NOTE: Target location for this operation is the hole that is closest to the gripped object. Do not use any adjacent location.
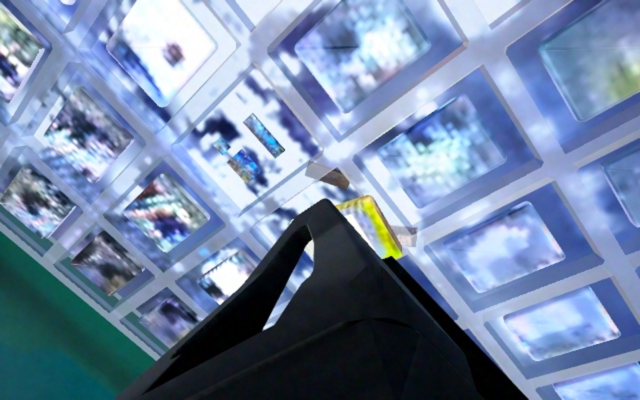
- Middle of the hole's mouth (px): x=319, y=235
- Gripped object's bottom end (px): x=345, y=233
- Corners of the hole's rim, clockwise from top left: x=247, y=229, x=337, y=166, x=398, y=242, x=305, y=291
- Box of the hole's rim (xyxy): [247, 166, 398, 291]
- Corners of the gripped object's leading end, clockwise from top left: x=289, y=219, x=371, y=192, x=403, y=247, x=325, y=265
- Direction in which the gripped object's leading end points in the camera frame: [0.20, -0.62, 0.76]
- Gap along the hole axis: 5 mm
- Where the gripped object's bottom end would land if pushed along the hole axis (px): x=347, y=225

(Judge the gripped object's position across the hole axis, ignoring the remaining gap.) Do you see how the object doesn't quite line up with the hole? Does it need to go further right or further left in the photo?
It needs to go further left.

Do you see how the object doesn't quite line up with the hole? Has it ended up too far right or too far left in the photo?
It's ended up too far right.

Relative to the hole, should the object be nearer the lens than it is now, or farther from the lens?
Farther

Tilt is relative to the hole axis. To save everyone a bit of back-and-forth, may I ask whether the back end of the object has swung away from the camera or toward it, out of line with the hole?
Away

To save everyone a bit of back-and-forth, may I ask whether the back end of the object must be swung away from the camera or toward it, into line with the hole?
Toward

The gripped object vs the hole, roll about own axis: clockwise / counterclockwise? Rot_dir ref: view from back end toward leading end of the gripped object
Clockwise

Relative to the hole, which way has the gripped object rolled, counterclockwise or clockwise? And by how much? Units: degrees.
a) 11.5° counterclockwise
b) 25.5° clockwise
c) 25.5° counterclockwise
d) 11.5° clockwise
d
